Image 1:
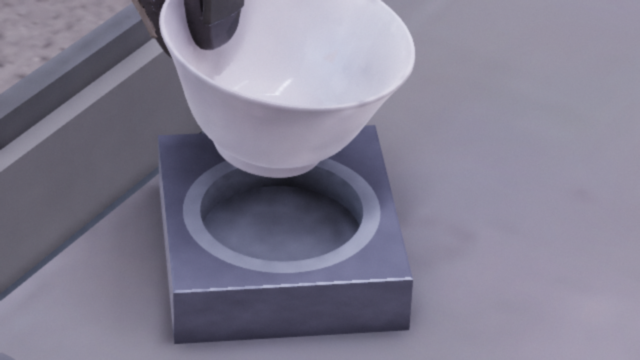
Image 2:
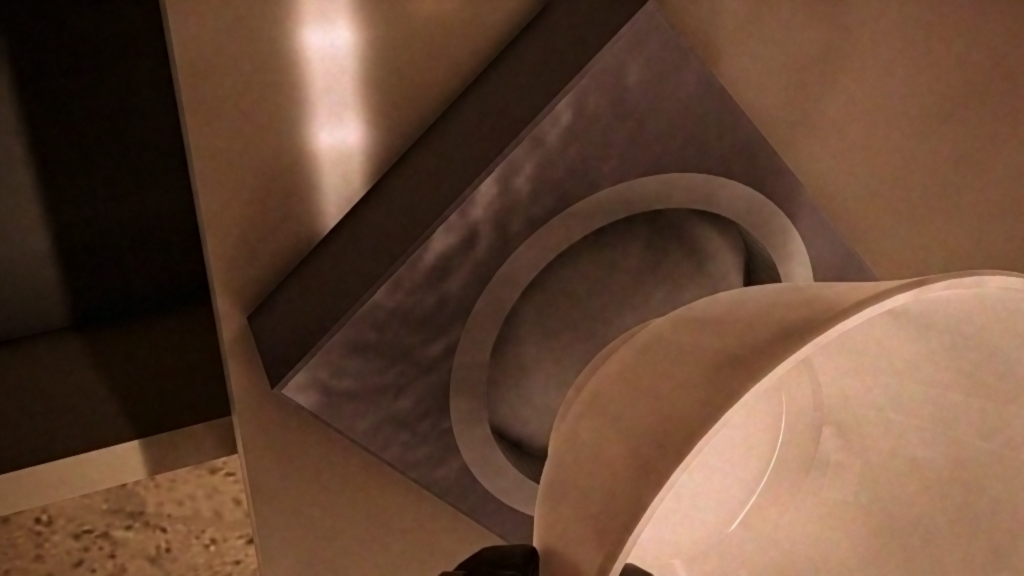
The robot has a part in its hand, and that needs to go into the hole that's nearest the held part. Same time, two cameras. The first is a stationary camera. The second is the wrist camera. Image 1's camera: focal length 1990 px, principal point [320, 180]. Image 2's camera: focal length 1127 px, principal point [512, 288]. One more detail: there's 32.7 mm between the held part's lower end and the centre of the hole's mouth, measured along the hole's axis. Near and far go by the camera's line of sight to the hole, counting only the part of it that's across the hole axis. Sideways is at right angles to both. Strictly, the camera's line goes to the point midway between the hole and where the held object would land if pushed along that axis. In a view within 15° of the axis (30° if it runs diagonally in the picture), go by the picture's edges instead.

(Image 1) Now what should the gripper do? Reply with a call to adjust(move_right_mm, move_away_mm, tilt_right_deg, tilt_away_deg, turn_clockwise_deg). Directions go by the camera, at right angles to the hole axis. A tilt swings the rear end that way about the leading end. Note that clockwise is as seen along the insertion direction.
adjust(7.6, -11.6, -8, 0, 0)
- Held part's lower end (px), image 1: [268, 144]
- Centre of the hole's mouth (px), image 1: [281, 209]
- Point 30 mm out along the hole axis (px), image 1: [282, 162]
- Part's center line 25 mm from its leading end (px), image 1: [275, 103]
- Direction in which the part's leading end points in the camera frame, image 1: [-0.16, 0.79, 0.59]
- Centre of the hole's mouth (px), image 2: [641, 360]
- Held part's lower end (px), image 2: [657, 429]
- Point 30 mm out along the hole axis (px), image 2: [700, 428]
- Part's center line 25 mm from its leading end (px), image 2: [726, 486]
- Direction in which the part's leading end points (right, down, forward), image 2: [-0.46, -0.37, 0.81]
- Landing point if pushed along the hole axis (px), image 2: [595, 353]
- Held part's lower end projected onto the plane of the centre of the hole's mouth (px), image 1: [267, 195]
